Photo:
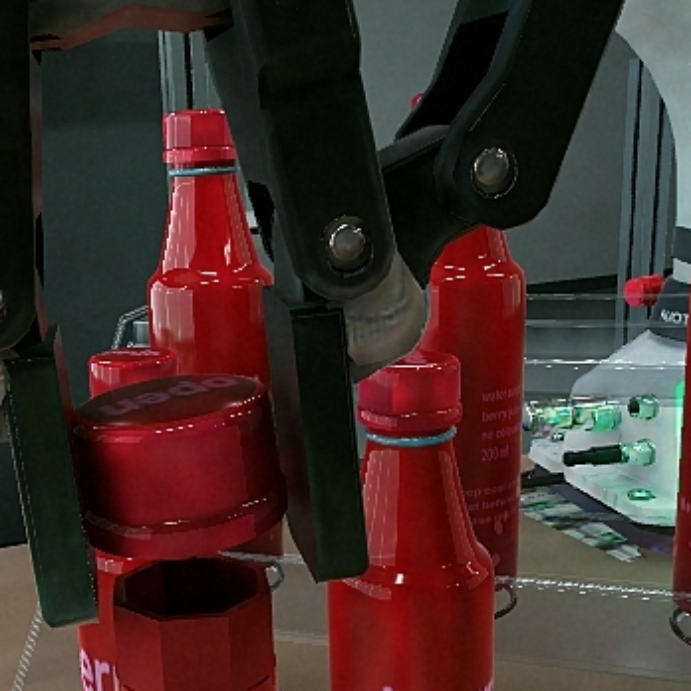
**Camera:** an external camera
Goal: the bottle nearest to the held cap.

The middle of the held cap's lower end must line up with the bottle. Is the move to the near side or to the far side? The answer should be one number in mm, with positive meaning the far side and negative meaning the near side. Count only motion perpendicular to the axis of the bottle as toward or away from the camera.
0.5
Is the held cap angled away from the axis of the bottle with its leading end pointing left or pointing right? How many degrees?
5 degrees right
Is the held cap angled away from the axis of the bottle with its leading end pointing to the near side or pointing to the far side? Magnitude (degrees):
2 degrees to the far side
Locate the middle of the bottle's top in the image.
(190, 585)
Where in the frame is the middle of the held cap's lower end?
(185, 514)
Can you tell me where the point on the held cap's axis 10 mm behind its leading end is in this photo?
(175, 448)
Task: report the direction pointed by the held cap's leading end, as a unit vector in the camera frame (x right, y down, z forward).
[0.14, 0.95, 0.29]
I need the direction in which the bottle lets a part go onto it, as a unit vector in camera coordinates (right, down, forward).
[0.06, 0.96, 0.26]
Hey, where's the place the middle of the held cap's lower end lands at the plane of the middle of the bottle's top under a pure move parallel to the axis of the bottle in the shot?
(190, 586)
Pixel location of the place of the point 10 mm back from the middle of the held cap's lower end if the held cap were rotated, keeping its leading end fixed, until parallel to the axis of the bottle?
(181, 447)
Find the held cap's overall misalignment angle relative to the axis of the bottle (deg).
5
